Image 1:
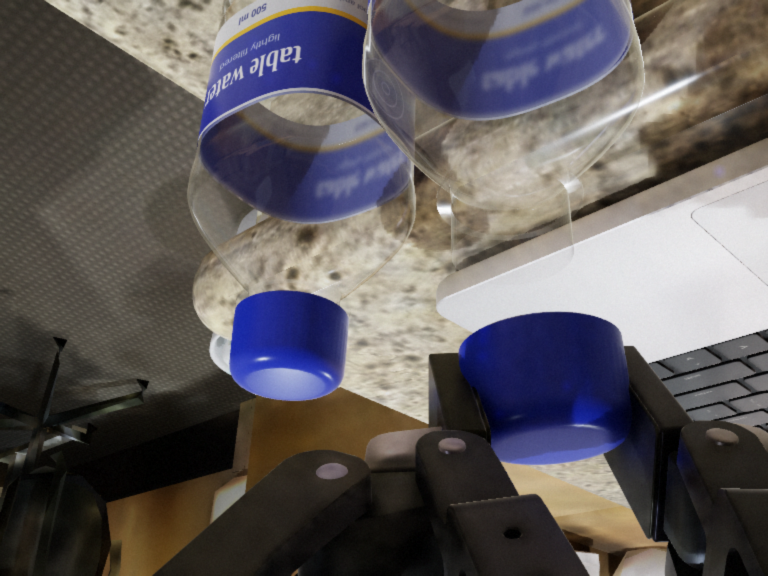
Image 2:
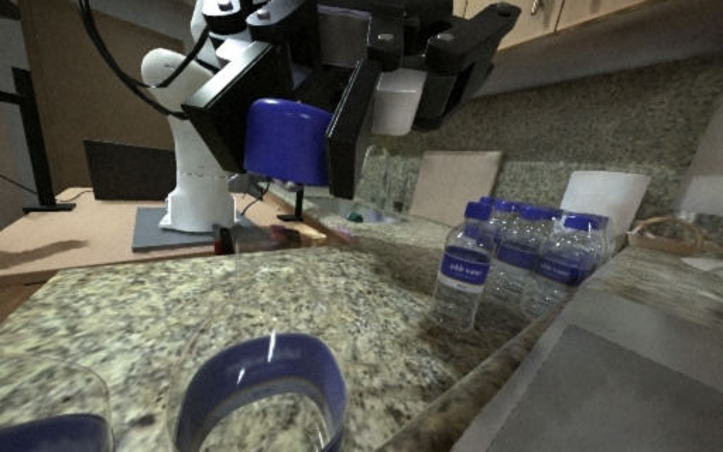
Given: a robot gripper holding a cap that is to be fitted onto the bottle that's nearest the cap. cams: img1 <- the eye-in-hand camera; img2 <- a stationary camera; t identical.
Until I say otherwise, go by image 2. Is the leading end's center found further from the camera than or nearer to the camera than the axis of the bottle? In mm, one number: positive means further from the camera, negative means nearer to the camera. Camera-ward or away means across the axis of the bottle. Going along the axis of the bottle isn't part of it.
1.1
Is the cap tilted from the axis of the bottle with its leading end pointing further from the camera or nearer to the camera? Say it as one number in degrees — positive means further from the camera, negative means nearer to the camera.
2
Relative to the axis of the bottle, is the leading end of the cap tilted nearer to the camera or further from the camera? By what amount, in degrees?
further, 2°
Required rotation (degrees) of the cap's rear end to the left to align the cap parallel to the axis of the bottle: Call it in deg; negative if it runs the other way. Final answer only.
3
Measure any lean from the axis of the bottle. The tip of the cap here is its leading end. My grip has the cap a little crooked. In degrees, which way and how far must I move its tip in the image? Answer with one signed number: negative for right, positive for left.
-3°
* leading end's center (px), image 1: [538, 346]
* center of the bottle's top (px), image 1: [512, 255]
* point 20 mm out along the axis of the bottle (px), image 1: [516, 342]
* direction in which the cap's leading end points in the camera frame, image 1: [-0.03, -0.88, 0.47]
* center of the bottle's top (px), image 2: [278, 241]
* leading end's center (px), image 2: [296, 177]
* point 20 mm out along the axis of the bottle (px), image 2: [281, 182]
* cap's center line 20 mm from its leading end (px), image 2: [304, 112]
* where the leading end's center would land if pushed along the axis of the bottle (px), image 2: [292, 240]
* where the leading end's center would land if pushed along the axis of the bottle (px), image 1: [532, 248]
